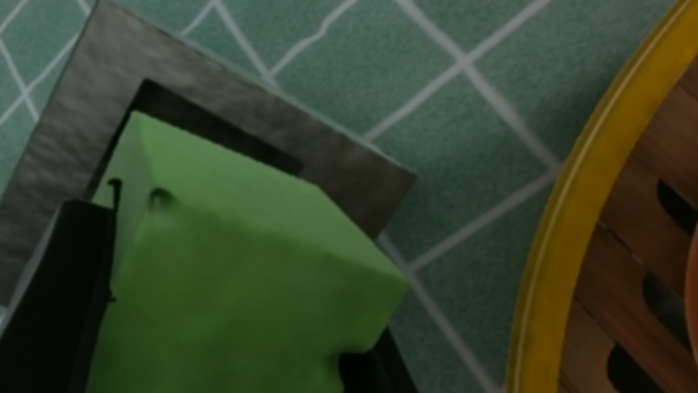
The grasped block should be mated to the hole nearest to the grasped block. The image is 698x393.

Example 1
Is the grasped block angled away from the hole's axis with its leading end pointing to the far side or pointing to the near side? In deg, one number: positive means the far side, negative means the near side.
-4

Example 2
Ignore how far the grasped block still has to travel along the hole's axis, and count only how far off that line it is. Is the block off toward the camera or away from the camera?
toward the camera

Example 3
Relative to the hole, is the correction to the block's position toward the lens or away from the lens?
Away from the lens

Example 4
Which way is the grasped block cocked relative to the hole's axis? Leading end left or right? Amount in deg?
Left, 7°

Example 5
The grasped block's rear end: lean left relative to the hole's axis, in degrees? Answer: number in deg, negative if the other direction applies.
-7

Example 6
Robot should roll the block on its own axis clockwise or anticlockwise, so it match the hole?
clockwise
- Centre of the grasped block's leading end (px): [187, 241]
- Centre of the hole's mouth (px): [185, 200]
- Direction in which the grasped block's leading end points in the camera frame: [-0.24, -0.37, 0.90]
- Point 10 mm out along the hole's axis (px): [187, 219]
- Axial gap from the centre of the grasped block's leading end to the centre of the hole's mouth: 23.6 mm
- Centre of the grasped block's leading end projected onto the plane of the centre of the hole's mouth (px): [181, 193]
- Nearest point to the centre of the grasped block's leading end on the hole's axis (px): [192, 249]
